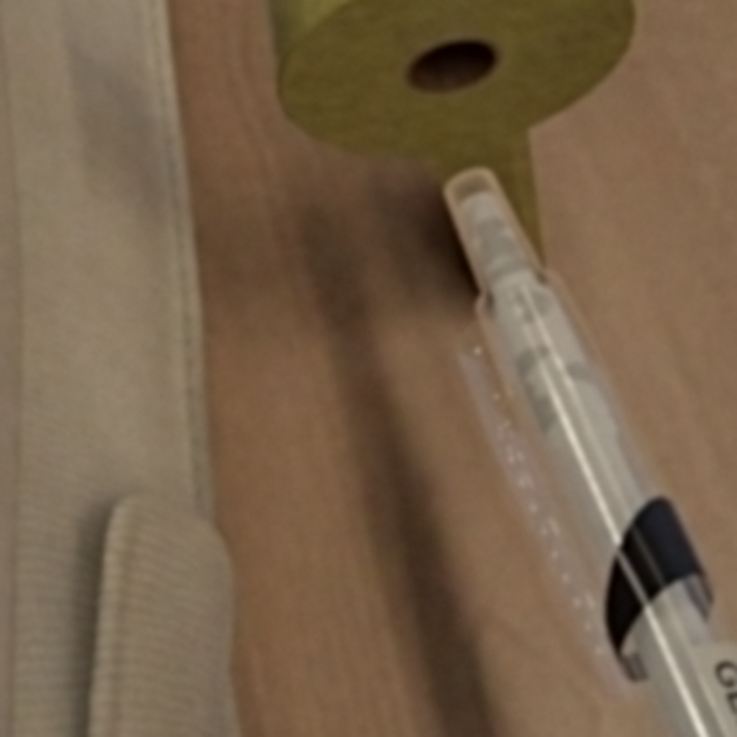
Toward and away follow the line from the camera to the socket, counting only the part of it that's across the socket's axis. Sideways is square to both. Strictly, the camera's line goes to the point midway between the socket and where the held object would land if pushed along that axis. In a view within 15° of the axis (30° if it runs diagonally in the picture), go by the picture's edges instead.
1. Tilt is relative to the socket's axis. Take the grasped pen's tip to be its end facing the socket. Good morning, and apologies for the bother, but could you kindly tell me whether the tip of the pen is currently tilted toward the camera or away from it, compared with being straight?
Away
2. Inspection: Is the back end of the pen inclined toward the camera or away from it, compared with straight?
The back end is inclined 7° toward the camera.
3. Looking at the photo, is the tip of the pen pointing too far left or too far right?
It's pointing too far left.
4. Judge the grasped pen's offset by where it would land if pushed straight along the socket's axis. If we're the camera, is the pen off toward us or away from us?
away from us
